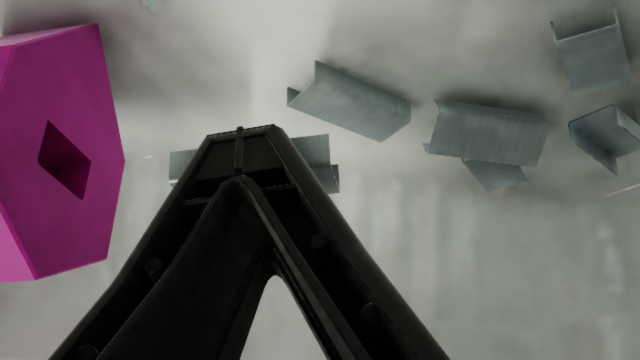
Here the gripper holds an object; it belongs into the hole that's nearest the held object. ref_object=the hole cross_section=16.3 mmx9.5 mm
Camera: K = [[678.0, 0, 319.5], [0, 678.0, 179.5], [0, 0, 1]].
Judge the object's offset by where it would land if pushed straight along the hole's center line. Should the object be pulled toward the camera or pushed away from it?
pushed
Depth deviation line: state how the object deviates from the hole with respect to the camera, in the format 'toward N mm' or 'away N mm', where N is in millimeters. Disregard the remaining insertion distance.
toward 2.4 mm
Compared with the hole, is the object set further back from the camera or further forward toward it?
Further forward
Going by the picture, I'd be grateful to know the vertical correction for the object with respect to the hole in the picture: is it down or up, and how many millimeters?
Up, 5.9 mm
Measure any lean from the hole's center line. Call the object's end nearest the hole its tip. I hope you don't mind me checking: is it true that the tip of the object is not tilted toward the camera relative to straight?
No
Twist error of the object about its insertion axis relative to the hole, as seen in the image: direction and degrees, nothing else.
counterclockwise 5°
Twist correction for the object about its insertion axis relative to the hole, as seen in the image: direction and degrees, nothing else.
clockwise 5°
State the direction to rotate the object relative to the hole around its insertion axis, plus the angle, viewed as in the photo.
clockwise, 5°
